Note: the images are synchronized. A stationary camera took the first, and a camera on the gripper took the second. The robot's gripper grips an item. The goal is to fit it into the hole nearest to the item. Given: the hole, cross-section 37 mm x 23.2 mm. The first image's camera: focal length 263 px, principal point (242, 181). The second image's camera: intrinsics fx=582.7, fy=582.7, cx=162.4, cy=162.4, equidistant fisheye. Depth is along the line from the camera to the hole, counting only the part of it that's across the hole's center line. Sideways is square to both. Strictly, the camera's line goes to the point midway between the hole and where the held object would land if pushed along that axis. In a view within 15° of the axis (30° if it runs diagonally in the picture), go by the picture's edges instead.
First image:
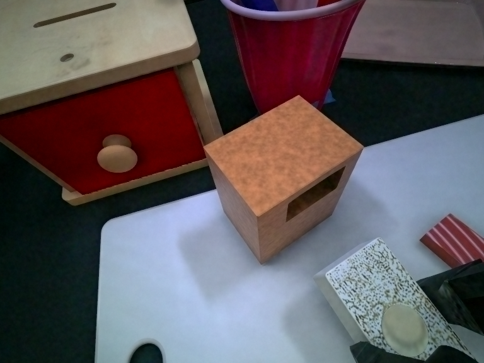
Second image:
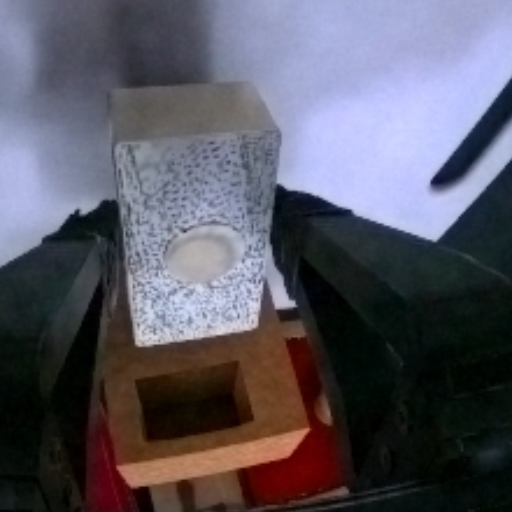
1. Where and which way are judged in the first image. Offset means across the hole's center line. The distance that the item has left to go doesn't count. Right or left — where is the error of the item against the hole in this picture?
Left

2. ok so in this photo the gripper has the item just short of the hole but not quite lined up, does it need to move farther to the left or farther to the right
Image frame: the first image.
farther to the right

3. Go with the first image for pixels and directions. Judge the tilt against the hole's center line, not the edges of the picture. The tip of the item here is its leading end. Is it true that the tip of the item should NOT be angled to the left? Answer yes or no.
no

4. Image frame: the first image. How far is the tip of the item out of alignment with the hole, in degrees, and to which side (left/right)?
7 degrees, right

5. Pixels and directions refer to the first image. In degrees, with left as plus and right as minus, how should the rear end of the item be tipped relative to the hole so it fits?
-7°

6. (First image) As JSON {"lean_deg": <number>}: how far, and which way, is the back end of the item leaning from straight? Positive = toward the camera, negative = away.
{"lean_deg": -9}

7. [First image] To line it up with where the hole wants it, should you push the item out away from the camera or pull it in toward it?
Pull in
